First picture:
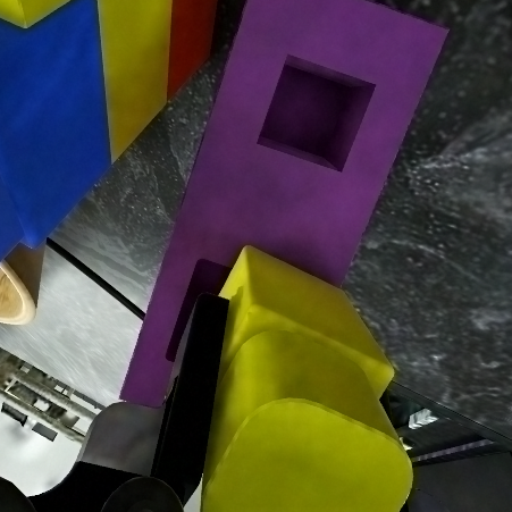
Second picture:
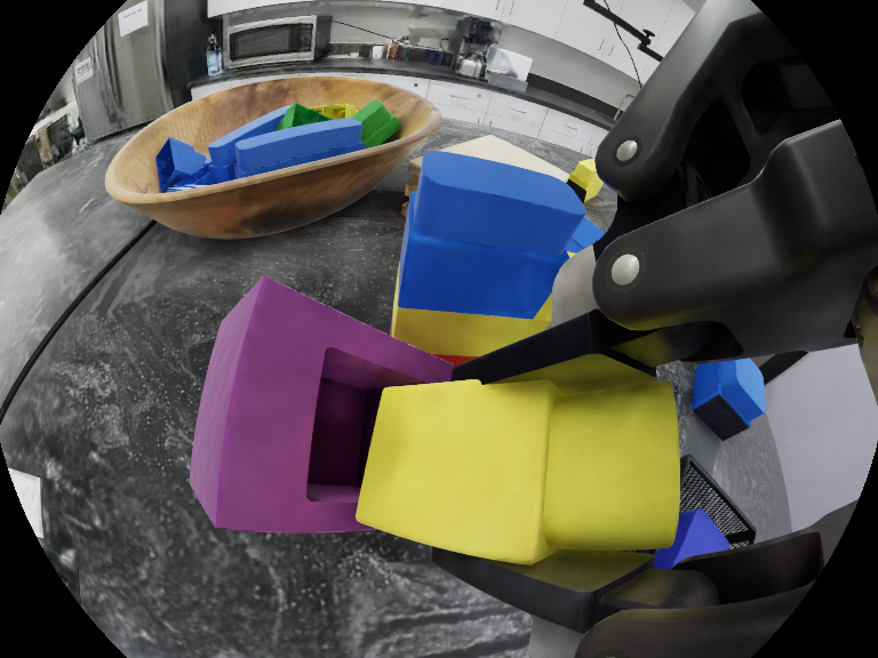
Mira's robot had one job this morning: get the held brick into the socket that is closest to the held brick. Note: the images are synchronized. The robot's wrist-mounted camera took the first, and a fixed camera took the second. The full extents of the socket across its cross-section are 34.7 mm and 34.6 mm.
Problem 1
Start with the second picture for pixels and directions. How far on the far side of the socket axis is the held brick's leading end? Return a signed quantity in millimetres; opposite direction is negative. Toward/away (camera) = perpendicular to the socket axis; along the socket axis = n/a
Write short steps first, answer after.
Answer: The second picture: leading end at x=413, y=465, socket at x=375, y=433
The first picture: leading end at x=270, y=315, socket at x=236, y=327
Let g be the gap along the axis, d the offset away from the second picture's camera, and s the offset downward in the second picture
s ≈ 7.4 mm
In the second picture it looks 9.5 mm out along the axis: 0.64 g + 0.77 d - 0.06 s = 9.5
In the first picture it looks -3.6 mm out along the axis: 0.5 g - 0.84 d + 0.22 s = -3.6
Solving: g = 4.7 mm, d = 9.0 mm
=> 9.0
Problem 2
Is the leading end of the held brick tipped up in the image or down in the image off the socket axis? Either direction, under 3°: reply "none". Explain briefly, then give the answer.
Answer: Leading end at x=413, y=465
50 mm back along its center line: x=629, y=470
If it were straight, that would be at x=628, y=464
The difference has a component of 6.8 px down in the image
At about 5.46 px/mm, that's 6.8 / 5.46 = 1.2 mm
Its back end leans asin(1.2 / 50) = 1° that way, so its leading end points up in the image
=> none
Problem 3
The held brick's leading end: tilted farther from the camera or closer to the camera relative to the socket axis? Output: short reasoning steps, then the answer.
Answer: Leading end at x=413, y=465
50 mm back along its center line: x=629, y=470
If it were straight, that would be at x=628, y=464
The difference has a component of 1.7 px farther from the camera
At about 0.64 px/mm, that's 1.7 / 0.64 = 2.7 mm
Its back end leans asin(2.7 / 50) = 3° that way, so its leading end points closer to the camera
=> Closer
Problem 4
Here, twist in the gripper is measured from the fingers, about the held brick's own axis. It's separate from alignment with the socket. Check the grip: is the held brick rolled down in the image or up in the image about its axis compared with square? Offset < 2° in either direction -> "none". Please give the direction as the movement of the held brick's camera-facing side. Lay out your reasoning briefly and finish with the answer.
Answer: Across its leading end, its midline runs from x=402, y=525 to x=424, y=407
Square in the fingers, that would run from x=407, y=525 to x=420, y=405
So it's rolled about 6° up in the image
=> Up
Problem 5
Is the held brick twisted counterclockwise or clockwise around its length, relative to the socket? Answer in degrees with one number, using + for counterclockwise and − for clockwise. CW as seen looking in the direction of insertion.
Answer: -8
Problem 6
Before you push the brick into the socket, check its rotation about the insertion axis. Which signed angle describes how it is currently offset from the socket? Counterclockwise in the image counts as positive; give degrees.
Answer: -8°
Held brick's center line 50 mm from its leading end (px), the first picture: x=298, y=454
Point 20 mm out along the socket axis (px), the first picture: x=234, y=369
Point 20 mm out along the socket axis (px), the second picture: x=440, y=434
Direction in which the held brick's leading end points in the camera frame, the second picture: [-0.81, 0.18, 0.56]
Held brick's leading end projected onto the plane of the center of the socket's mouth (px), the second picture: x=400, y=464
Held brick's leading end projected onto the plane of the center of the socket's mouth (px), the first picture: x=269, y=307
